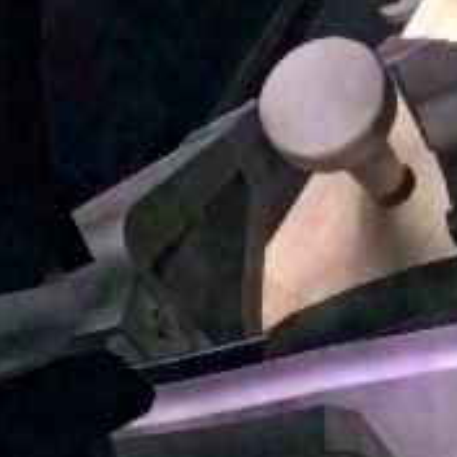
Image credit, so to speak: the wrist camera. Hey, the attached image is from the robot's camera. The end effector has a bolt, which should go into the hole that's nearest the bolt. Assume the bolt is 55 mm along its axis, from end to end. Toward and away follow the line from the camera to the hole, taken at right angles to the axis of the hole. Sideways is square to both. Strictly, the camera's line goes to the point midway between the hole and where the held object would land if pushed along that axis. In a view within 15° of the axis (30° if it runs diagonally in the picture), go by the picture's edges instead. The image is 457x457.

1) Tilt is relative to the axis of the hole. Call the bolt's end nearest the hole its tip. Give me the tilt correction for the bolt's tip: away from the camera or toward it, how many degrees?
Toward the camera, 11°
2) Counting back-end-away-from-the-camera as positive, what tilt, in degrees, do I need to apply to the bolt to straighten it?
11 degrees
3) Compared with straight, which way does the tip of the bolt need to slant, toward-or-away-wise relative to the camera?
Toward the camera
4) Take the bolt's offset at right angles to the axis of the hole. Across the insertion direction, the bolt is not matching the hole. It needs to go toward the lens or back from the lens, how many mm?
Toward the lens, 3.4 mm.
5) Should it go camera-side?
Yes.
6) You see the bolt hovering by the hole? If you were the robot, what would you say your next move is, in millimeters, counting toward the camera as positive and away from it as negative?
+3.4 mm
